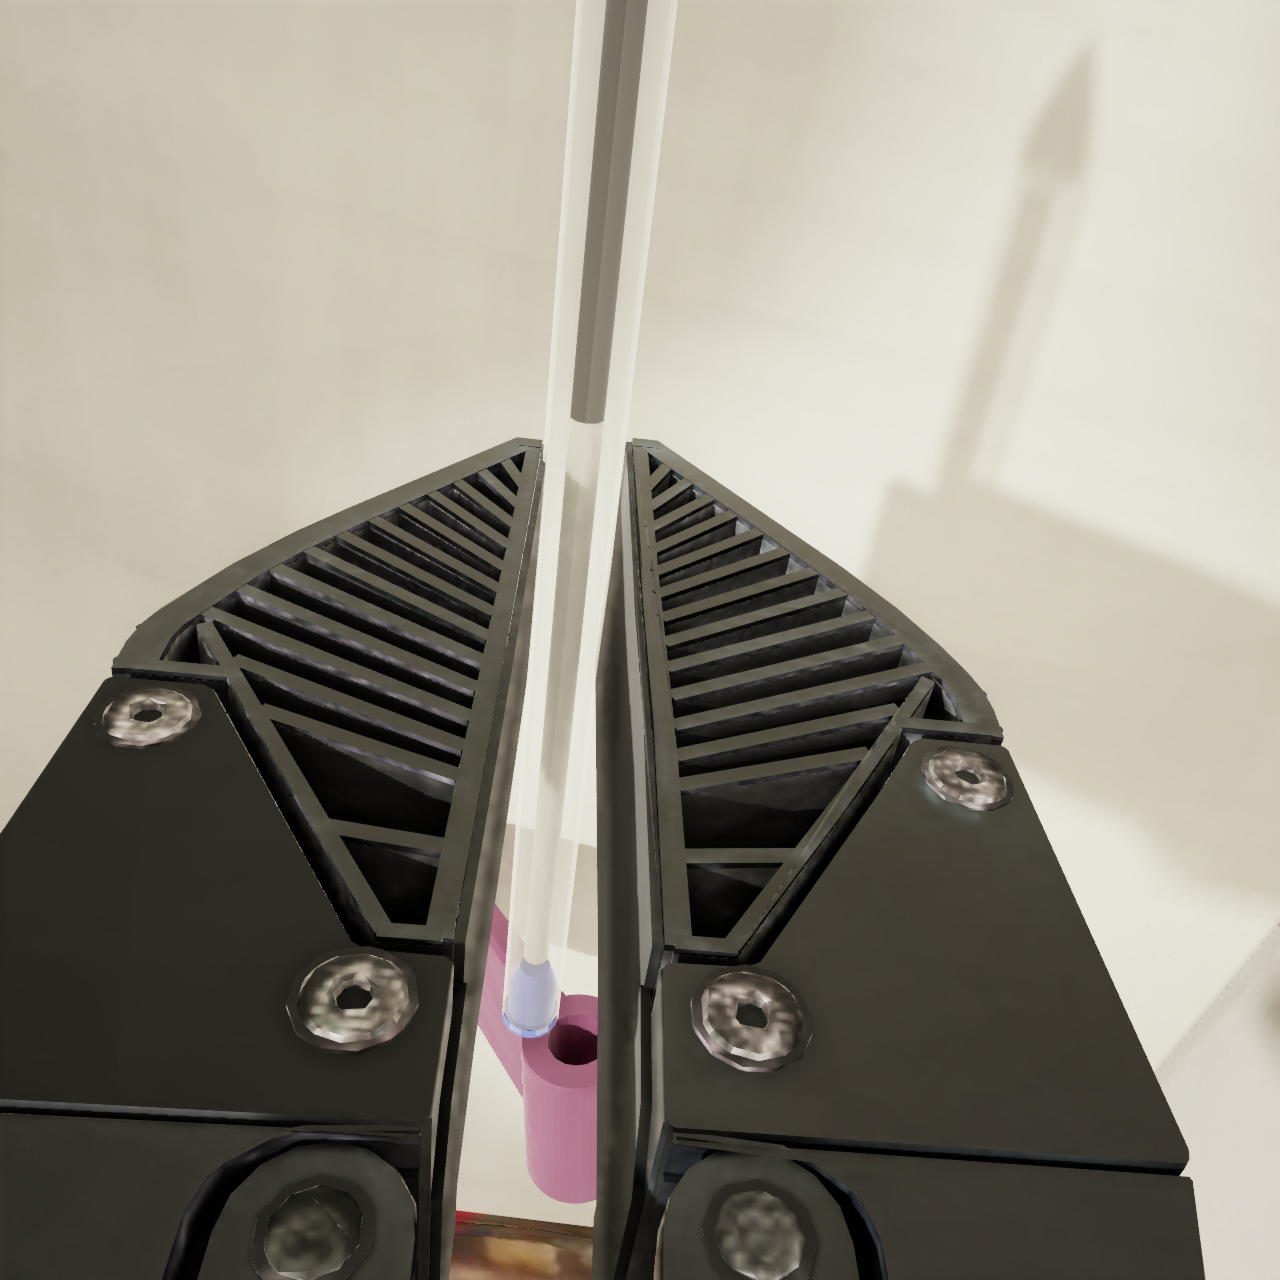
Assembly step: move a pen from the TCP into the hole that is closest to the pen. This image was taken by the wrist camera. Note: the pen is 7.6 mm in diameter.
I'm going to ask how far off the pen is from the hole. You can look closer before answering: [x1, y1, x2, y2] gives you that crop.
[320, 750, 770, 1200]
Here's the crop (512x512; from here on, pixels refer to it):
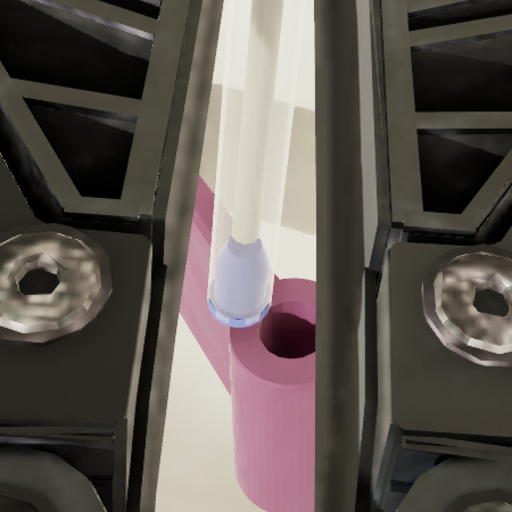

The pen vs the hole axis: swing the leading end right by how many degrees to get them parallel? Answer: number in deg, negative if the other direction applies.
4.8

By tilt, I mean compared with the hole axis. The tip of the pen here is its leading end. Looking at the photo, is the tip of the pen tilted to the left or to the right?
To the left.

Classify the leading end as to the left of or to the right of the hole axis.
Left

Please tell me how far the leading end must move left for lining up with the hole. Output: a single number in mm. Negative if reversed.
-6.7

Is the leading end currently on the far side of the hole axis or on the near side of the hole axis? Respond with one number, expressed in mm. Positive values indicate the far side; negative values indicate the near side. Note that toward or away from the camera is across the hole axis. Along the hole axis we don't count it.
-6.5
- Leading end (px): (238, 305)
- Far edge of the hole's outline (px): (291, 300)
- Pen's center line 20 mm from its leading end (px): (249, 190)
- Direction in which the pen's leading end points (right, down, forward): [-0.12, 0.83, 0.55]
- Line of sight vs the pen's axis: 37.2°
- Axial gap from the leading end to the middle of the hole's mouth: 13.7 mm
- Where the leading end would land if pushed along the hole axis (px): (241, 376)
